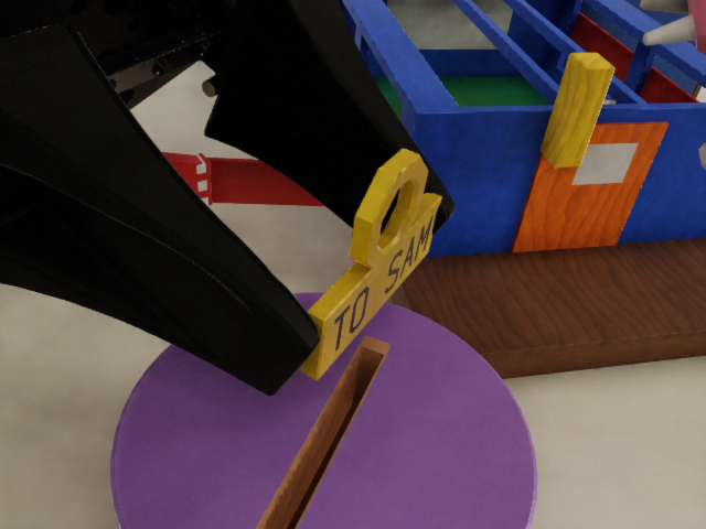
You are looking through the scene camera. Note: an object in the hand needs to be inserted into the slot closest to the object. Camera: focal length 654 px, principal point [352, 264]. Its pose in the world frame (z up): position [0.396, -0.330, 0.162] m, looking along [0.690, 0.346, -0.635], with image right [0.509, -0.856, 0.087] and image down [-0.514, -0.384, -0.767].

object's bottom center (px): [371, 305]
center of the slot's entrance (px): [329, 430]
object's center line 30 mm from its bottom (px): [393, 192]
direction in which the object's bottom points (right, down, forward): [-0.12, 0.76, 0.64]
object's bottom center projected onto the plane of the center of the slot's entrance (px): [362, 366]
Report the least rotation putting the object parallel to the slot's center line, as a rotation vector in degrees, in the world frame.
[-2, 0, 0]
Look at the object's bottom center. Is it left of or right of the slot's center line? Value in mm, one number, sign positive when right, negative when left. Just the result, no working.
+5.7
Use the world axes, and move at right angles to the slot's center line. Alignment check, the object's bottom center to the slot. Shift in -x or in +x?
-x
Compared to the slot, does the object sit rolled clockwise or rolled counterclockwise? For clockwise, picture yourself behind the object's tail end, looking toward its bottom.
clockwise
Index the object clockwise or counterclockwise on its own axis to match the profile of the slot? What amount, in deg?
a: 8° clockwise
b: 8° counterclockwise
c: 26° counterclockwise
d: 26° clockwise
b
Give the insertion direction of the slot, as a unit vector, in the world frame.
[0.00, 0.00, -1.00]
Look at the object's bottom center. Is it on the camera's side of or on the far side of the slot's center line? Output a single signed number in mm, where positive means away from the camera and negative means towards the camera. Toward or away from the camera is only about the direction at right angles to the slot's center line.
+19.4
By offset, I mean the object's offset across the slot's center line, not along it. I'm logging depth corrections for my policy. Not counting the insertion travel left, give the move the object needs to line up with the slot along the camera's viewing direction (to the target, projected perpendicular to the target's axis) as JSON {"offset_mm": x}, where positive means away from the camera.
{"offset_mm": -19.4}
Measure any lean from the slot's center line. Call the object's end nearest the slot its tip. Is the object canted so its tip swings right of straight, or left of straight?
Left
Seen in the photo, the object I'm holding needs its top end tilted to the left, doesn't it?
Yes
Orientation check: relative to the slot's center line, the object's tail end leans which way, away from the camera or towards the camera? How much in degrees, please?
towards, 1°
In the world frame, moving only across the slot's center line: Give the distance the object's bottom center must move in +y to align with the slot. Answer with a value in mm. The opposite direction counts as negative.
-3.2
